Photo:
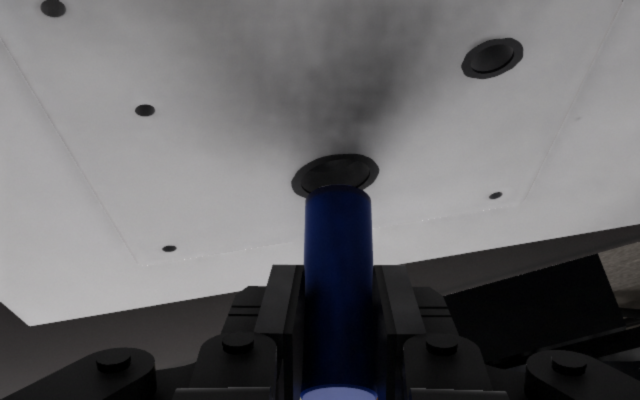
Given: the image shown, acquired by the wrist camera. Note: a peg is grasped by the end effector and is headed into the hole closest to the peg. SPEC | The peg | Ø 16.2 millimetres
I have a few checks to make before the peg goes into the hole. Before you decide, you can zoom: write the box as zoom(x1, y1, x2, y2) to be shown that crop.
zoom(200, 60, 540, 400)
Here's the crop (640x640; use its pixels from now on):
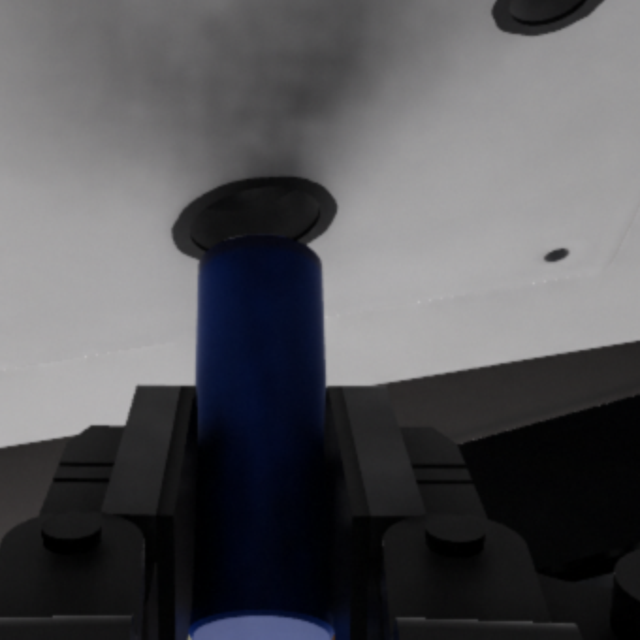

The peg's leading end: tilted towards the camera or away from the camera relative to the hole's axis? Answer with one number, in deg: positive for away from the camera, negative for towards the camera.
5

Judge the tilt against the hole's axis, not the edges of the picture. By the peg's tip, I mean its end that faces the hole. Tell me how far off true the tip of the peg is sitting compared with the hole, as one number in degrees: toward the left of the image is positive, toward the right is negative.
-10°

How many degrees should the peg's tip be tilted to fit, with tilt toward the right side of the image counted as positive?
-10°

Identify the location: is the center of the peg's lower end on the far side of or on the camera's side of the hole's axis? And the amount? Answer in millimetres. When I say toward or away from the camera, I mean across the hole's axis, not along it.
4 mm to the far side

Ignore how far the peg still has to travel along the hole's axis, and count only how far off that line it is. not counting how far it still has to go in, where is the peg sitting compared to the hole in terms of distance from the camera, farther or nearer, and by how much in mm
farther, 4 mm

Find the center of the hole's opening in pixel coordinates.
(255, 223)

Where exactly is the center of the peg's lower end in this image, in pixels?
(260, 266)

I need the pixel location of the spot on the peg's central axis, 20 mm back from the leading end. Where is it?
(260, 403)

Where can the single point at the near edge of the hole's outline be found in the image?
(248, 189)

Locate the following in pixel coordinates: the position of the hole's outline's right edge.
(320, 209)

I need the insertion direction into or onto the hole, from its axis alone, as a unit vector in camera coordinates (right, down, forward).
[-0.17, -0.86, 0.47]

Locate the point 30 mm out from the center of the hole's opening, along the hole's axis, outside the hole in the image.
(301, 438)

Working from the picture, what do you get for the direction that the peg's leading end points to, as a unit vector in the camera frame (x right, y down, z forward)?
[0.01, -0.84, 0.54]

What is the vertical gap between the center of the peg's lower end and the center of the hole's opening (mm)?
4

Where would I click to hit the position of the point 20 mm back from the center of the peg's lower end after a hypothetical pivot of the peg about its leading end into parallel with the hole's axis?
(289, 406)

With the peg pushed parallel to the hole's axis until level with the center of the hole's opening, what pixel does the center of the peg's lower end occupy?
(254, 239)
